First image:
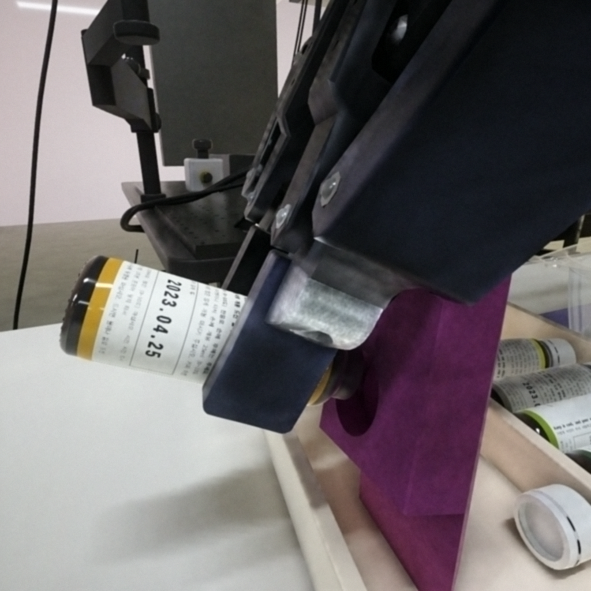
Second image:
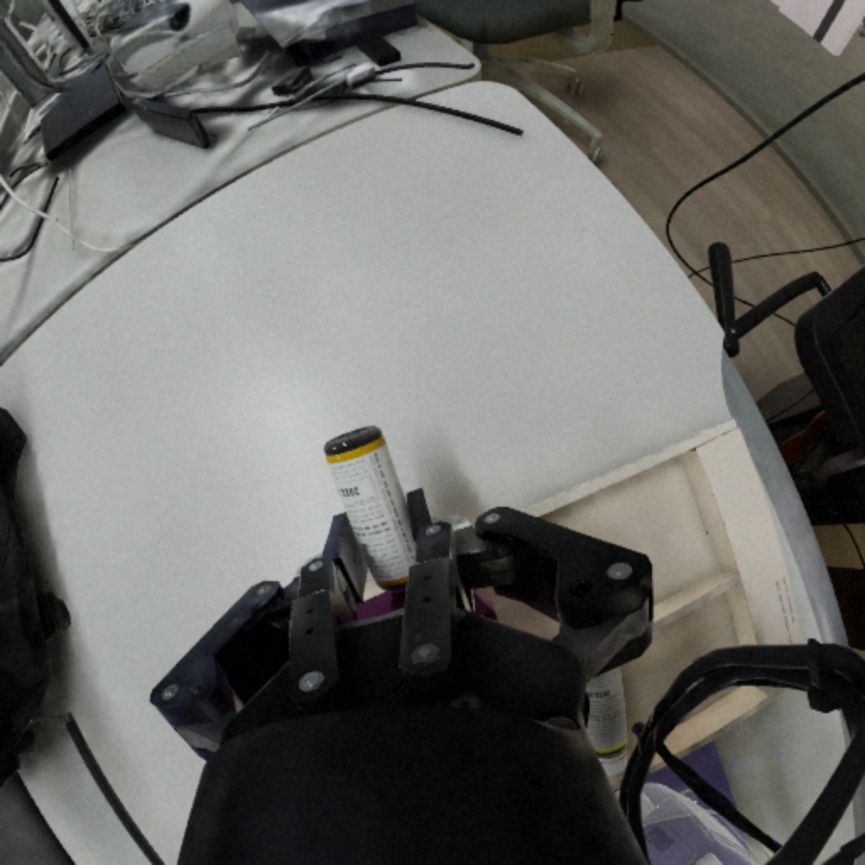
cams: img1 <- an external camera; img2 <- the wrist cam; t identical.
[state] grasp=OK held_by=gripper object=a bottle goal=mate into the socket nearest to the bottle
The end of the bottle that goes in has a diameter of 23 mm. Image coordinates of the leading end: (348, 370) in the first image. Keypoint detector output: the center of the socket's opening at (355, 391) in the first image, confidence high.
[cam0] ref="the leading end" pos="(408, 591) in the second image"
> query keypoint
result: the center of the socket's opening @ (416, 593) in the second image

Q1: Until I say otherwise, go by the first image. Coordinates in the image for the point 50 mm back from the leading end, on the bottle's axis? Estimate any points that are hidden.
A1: (166, 324)

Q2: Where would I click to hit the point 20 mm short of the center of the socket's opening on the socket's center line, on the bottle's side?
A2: (290, 386)

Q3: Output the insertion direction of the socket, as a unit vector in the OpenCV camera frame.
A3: [0.93, 0.15, 0.34]

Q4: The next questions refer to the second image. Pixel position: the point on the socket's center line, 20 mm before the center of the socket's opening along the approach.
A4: (399, 553)

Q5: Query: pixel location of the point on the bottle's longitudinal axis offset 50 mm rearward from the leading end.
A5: (367, 483)

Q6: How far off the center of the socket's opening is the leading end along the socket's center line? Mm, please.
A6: 5.3 mm

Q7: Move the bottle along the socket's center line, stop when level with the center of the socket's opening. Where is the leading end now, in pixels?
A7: (413, 601)

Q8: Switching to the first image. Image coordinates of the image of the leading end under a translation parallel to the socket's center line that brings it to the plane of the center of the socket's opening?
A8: (364, 372)

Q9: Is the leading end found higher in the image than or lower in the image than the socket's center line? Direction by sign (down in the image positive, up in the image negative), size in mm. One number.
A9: -5.7

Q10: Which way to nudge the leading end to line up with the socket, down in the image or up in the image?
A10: down

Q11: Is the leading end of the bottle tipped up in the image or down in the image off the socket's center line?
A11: down

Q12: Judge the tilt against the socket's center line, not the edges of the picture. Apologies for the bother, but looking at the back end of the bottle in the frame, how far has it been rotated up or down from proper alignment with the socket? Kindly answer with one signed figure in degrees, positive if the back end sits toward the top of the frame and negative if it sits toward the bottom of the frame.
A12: +8°

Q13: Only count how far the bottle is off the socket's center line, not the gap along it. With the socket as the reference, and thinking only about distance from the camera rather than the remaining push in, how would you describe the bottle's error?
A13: Closer to the camera than the target

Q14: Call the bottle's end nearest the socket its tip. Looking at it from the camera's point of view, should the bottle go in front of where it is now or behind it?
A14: behind

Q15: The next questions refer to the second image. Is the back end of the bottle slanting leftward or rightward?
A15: It slants rightward.

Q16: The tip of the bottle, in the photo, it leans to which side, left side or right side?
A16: left

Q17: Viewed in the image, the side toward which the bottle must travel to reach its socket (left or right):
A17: Right

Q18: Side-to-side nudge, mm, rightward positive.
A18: 2.6 mm
